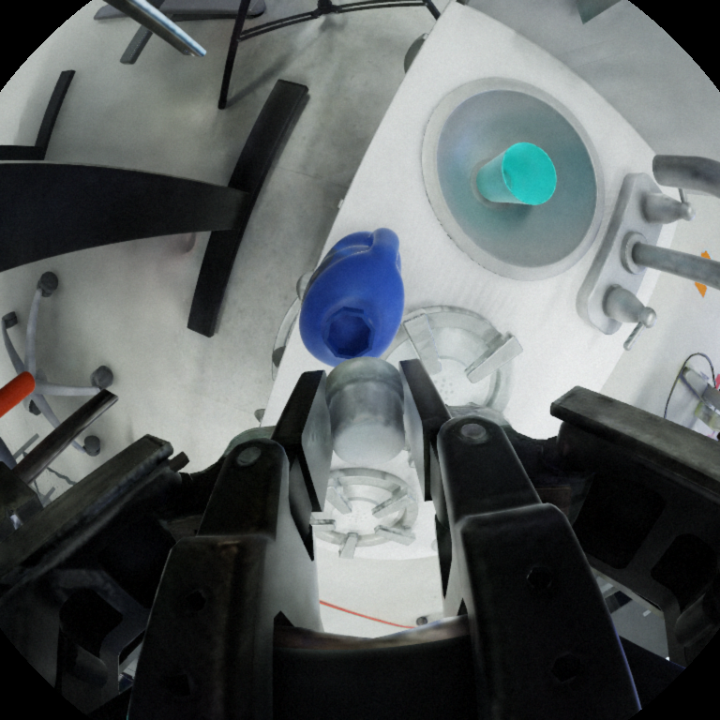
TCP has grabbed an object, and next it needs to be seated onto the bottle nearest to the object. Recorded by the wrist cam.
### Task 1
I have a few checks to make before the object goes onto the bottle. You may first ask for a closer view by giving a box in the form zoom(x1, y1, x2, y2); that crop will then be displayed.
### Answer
zoom(280, 280, 480, 480)
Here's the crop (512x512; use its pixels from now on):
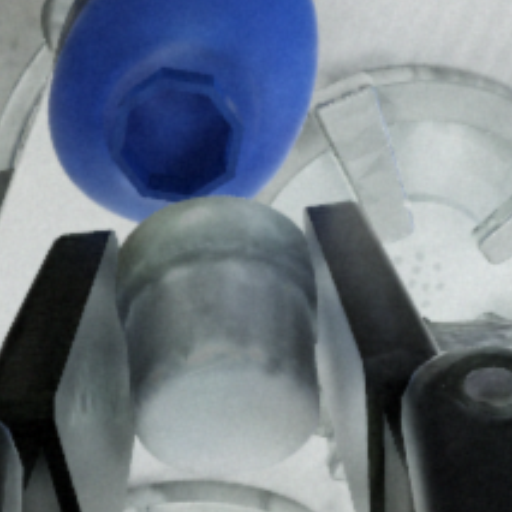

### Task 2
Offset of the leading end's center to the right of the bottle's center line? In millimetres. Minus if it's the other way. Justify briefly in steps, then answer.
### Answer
Leading end at [215, 276], bottle at [176, 143]
Gap along the axis ≈ 22.9 mm
Pushed straight on, it lands at [212, 200]
Its miss has a component of 36.4 px right
Scale that way ≈ 6.87 px/mm
Offset = 36.4 / 6.87 = 5.3 mm
Answer: 5.3

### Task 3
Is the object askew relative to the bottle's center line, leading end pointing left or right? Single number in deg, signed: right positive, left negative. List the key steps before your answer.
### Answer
Leading end at [215, 276]
20 mm back along its center line: [225, 399]
If it were straight, that would be at [218, 373]
The difference has a component of 7.9 px right
At about 9.87 px/mm, that's 7.9 / 9.87 = 0.8 mm
Its rear end leans asin(0.8 / 20) = 2° that way, so its leading end points left
Answer: -2

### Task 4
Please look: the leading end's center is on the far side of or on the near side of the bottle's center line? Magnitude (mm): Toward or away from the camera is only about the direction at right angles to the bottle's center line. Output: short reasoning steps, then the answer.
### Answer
Leading end at [215, 276], bottle at [176, 143]
Gap along the axis ≈ 22.9 mm
Pushed straight on, it lands at [212, 200]
Its miss has a component of 56.1 px to the far side
Scale that way ≈ 6.38 px/mm
Offset = 56.1 / 6.38 = 8.8 mm
Answer: Far side, 8.8 mm

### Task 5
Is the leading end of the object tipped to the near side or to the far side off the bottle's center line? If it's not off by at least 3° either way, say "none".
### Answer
Near side

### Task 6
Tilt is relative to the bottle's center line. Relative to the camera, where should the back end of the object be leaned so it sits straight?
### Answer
Toward the camera

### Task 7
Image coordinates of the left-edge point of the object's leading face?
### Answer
[113, 277]

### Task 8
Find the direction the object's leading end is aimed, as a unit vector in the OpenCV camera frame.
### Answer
[-0.04, -0.56, 0.82]

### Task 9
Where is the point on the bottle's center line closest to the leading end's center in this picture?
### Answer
[171, 209]
